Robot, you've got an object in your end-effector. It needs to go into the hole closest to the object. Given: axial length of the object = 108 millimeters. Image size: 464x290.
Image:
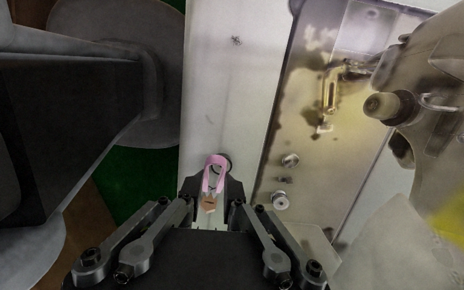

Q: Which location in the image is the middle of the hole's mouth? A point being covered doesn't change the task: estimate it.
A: [209, 202]

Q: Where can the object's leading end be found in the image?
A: [210, 197]

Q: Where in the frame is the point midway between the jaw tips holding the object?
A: [214, 172]

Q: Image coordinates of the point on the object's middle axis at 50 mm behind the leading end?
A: [212, 183]

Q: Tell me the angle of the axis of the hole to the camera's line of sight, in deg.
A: 17°

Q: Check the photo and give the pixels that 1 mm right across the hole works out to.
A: 0.7

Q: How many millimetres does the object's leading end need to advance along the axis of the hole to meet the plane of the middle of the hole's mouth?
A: Unclear from this far: about 24 to 54 mm. A closer look would settle it.

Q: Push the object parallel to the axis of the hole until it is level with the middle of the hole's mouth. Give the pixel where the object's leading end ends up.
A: [208, 205]

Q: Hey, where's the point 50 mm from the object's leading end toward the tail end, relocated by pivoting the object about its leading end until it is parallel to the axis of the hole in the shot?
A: [213, 183]

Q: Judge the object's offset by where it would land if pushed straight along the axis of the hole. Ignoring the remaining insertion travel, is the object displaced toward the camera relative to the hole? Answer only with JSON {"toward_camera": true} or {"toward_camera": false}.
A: {"toward_camera": true}
